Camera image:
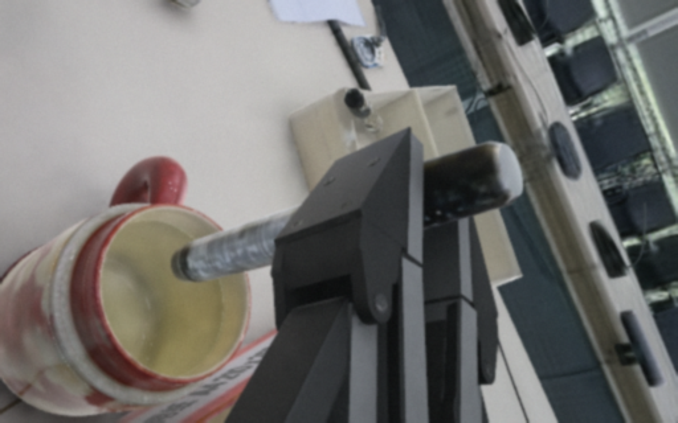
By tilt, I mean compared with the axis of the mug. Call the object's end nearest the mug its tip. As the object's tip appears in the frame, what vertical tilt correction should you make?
Tip tilted down

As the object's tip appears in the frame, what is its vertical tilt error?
Tip tilted up

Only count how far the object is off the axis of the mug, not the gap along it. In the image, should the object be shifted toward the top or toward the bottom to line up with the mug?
Toward the bottom

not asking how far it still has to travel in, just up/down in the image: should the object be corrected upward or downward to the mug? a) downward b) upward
a

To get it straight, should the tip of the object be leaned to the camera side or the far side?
Lean it 6° to the camera side.

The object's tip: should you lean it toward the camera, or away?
toward
